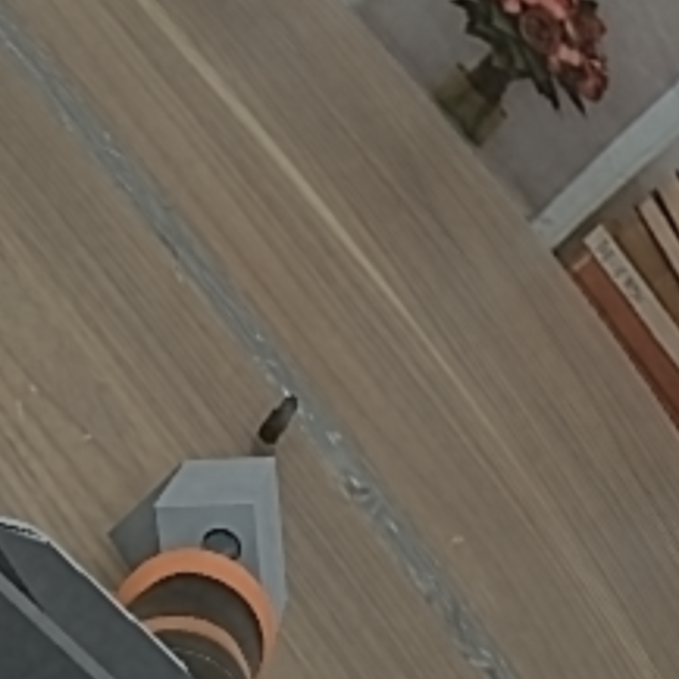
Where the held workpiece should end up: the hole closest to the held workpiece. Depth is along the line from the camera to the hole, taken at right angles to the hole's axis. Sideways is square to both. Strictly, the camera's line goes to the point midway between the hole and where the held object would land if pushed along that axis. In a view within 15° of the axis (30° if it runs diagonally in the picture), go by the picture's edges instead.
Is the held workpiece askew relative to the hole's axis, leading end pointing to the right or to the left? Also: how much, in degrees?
2 deg left
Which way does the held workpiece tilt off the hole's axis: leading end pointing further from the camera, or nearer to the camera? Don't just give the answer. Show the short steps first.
If it were straight, the held workpiece would be seen about 24° from end-on
It's seen about 19° from end-on
Its back end leans 24 - 19 = 5° nearer to the camera, so its leading end points further from the camera
So: further
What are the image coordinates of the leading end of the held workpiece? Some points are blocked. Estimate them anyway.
(221, 549)
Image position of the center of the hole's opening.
(221, 547)
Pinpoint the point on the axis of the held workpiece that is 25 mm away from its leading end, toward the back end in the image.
(208, 584)
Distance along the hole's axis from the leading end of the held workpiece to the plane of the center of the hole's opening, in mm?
1.1 mm
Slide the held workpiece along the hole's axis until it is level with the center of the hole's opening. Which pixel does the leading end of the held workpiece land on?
(221, 547)
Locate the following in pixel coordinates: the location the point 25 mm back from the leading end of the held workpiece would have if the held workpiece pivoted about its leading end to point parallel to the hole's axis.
(200, 591)
